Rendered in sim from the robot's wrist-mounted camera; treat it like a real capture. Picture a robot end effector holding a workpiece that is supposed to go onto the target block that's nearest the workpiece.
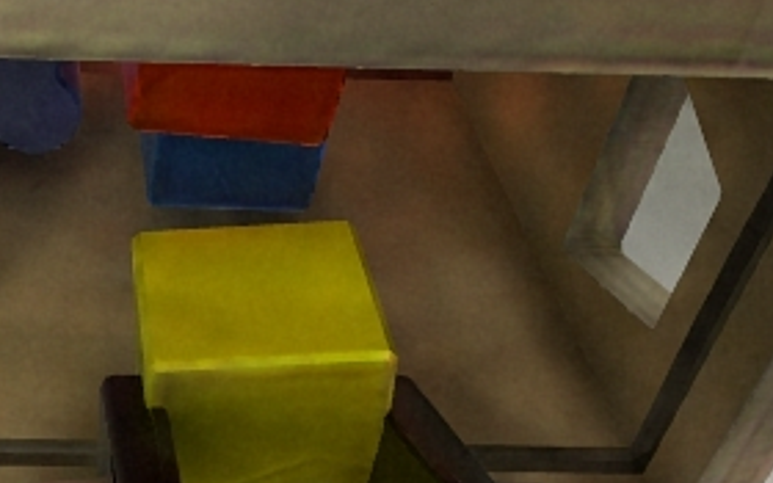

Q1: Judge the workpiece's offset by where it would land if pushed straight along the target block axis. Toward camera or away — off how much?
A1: 3 mm toward the camera.
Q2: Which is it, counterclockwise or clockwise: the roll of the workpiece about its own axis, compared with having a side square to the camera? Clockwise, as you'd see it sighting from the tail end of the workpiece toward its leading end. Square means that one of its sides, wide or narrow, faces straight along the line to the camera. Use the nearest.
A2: clockwise
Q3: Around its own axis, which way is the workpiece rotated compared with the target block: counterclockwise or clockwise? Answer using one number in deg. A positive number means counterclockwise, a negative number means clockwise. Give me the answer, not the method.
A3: 7.2
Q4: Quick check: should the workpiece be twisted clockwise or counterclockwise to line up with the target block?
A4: clockwise
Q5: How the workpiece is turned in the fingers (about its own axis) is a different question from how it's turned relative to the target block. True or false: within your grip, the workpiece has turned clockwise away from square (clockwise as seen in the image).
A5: False
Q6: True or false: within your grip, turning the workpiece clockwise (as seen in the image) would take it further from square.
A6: False
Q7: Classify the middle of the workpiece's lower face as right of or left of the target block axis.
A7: left
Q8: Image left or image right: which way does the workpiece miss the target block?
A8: Image left
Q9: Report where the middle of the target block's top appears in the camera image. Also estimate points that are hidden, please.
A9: [242, 142]
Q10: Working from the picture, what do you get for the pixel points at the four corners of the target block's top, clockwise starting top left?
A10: [167, 61], [346, 69], [310, 215], [147, 208]
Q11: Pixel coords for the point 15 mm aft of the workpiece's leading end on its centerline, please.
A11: [252, 378]
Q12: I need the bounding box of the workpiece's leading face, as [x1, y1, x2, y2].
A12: [131, 216, 355, 387]
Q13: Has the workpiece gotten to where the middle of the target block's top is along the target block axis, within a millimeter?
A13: no
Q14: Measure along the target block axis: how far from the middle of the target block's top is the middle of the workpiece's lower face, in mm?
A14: 45 mm
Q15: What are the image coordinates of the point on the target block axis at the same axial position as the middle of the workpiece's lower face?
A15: [282, 312]
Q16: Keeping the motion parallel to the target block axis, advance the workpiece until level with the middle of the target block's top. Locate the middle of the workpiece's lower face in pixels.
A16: [205, 137]
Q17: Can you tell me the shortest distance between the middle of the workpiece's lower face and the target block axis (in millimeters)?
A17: 6
